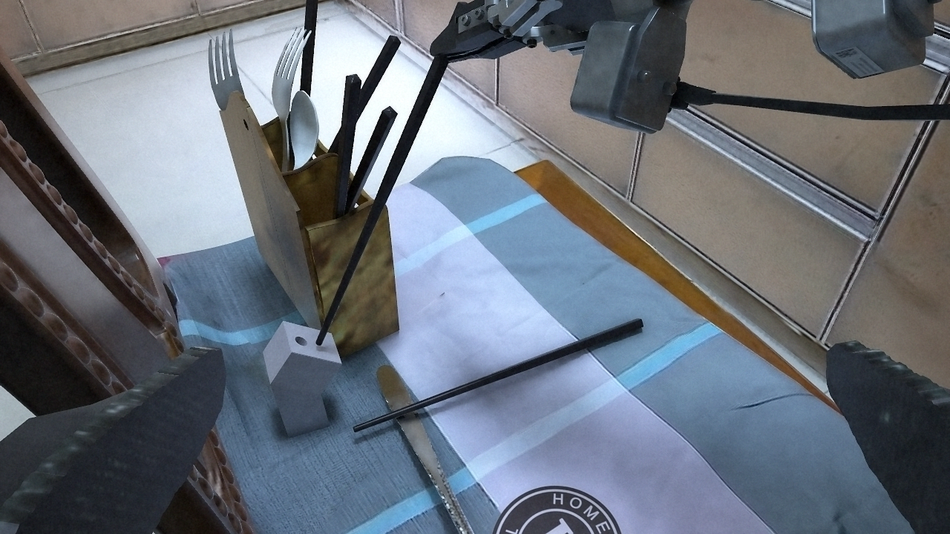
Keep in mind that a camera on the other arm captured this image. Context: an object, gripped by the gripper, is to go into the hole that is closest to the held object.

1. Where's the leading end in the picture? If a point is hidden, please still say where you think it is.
(318, 344)
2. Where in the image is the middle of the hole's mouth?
(301, 341)
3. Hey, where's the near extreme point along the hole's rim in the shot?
(299, 344)
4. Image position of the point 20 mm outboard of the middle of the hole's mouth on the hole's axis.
(315, 319)
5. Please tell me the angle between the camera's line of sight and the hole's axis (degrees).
58
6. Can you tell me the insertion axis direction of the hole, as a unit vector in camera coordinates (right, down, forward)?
[-0.56, 0.76, 0.34]
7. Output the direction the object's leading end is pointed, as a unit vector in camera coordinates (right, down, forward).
[-0.42, 0.84, 0.35]
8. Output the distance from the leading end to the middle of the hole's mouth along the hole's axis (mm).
3.8
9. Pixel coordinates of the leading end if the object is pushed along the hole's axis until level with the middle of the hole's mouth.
(315, 348)
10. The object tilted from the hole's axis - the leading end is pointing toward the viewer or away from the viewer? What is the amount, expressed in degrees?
0 degrees
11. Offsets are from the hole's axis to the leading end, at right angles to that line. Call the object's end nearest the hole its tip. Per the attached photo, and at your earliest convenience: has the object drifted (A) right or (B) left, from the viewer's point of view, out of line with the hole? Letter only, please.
A
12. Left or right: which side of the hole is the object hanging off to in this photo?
right
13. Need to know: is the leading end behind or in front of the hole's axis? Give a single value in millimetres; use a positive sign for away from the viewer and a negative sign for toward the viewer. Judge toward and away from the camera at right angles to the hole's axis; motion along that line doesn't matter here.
2.3
